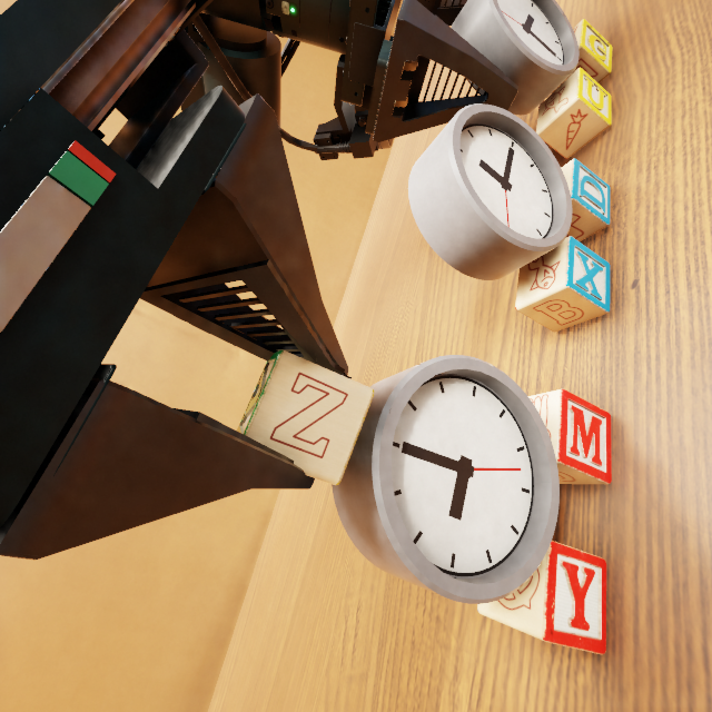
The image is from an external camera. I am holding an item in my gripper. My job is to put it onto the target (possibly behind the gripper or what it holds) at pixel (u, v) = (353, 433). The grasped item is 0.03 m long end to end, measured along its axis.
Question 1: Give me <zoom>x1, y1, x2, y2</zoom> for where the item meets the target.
<zoom>240, 350, 420, 530</zoom>
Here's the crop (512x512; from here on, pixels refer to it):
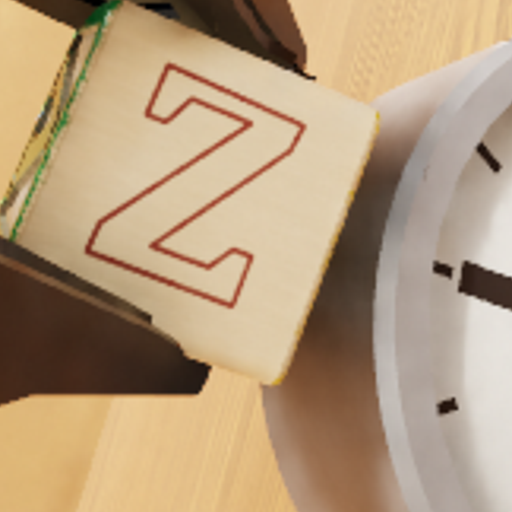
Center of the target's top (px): (322, 238)
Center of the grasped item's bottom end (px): (294, 230)
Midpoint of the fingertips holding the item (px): (212, 208)
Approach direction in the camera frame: [0.86, 0.39, 0.32]
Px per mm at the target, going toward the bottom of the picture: 9.0
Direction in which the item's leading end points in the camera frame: [0.88, 0.40, 0.27]
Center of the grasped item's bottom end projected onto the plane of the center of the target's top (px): (323, 241)
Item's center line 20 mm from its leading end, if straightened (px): (131, 167)
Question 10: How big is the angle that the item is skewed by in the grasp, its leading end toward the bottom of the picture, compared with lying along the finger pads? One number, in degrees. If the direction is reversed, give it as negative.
0
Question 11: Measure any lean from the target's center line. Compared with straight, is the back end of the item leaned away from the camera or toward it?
Away from the camera
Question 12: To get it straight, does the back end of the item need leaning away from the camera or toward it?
Toward the camera
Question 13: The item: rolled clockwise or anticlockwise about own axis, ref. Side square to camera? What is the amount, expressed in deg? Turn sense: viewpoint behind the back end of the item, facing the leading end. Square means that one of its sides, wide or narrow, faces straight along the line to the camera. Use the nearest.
1° clockwise
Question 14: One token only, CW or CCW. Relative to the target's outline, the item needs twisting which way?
CCW
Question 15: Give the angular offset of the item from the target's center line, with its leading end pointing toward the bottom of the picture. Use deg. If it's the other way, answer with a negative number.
0
